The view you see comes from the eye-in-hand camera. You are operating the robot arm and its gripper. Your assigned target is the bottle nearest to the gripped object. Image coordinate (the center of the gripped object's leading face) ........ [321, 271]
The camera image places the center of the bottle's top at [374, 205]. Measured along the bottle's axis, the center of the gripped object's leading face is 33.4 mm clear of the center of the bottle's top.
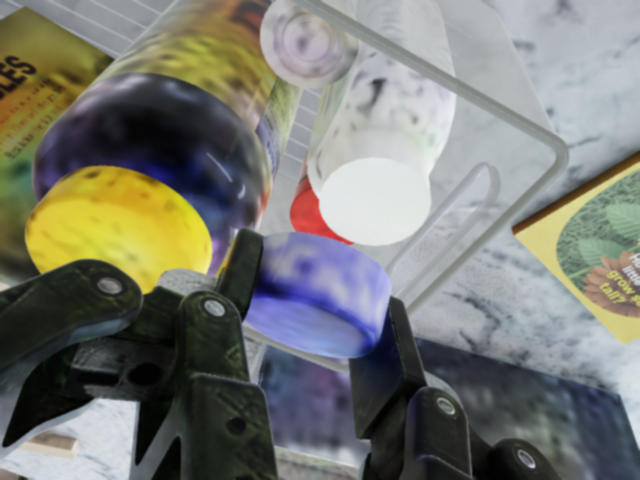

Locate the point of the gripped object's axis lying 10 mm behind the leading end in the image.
[311, 303]

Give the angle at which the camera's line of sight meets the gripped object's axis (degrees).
65

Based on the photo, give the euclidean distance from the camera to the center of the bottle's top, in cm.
16.9 cm

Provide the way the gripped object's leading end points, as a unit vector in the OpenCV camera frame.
[0.28, -0.83, 0.48]

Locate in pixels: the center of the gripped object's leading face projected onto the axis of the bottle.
[369, 279]

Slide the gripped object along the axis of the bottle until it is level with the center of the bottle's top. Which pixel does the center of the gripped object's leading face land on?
[333, 198]

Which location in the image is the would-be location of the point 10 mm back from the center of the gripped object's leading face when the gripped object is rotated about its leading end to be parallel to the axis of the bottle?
[317, 298]

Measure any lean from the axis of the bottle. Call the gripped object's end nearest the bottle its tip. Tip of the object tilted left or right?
Right

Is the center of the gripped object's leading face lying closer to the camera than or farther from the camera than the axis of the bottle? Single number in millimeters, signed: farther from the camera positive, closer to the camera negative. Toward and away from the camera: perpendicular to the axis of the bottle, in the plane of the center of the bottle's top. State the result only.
-1

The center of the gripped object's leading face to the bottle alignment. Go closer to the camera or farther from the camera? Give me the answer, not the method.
Farther

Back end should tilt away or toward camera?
toward

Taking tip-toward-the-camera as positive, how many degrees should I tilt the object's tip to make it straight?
-18 degrees
